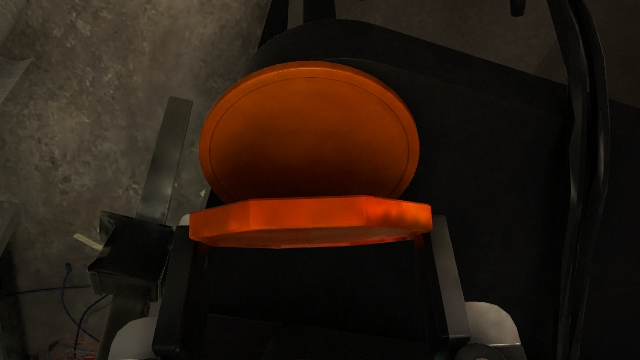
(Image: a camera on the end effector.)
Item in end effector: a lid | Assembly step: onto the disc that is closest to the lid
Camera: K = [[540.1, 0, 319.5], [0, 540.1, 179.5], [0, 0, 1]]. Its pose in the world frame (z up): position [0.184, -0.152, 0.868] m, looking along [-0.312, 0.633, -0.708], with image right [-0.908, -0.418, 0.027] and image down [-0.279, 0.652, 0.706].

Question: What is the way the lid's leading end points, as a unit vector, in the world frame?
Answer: [0.24, -0.50, -0.83]

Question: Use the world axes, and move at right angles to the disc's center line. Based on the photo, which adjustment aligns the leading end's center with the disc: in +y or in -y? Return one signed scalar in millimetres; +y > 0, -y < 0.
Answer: -4

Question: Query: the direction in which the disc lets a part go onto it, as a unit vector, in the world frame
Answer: [0.00, 0.00, -1.00]

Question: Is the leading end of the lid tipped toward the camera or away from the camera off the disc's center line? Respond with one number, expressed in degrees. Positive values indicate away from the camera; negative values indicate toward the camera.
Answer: -34

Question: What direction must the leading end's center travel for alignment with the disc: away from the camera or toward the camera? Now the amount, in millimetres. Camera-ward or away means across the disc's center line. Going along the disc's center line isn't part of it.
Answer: Toward, 4 mm

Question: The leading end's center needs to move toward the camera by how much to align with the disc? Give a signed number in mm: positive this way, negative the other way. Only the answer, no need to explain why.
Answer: 4

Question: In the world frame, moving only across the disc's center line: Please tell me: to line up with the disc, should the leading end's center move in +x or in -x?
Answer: +x
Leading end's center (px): (311, 214)
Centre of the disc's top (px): (309, 161)
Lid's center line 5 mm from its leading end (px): (312, 232)
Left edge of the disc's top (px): (198, 163)
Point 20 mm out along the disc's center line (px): (310, 211)
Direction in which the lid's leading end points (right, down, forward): [-0.03, -0.98, 0.19]
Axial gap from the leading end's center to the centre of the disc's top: 17 mm
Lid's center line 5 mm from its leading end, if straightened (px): (312, 228)
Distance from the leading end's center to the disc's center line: 4 mm
